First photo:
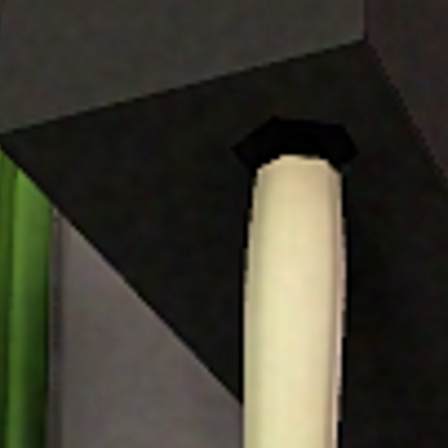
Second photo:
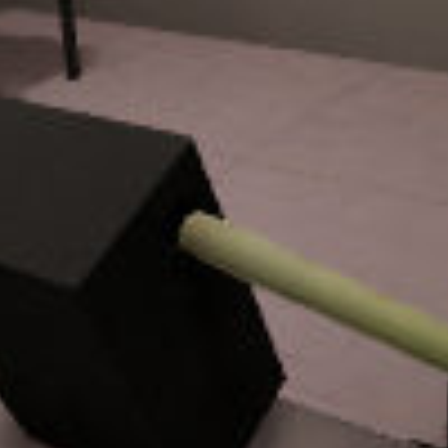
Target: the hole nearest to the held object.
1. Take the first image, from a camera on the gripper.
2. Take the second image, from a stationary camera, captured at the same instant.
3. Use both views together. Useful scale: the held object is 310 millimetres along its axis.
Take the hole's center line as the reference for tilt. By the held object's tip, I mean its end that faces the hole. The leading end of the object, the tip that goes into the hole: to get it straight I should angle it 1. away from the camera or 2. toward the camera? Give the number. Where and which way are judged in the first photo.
1
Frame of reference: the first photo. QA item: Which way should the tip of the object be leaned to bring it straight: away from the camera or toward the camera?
The tip should be leaned 11° away from the camera.
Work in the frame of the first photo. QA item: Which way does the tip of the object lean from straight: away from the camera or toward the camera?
The tip leans 11° toward the camera.
